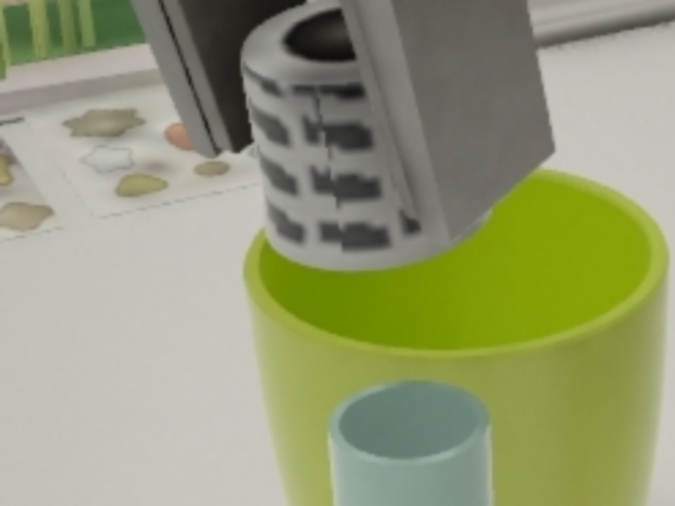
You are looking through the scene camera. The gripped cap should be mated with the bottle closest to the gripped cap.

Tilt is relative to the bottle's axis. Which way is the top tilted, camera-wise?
Toward the camera.
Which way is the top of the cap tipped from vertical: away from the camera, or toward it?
toward
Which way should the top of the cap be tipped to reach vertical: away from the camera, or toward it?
away
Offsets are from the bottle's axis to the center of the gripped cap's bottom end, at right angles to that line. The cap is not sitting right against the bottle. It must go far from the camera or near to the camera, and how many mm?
Near to the camera, by 6.0 mm.
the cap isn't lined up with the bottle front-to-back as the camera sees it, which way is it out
back, away from the camera
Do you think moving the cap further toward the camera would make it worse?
No
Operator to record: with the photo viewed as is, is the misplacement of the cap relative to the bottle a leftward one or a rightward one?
Leftward
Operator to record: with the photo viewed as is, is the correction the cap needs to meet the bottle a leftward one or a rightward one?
Rightward
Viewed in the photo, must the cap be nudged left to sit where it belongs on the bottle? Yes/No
No
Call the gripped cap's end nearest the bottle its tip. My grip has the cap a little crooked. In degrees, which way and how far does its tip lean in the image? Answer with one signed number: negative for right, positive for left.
-5°
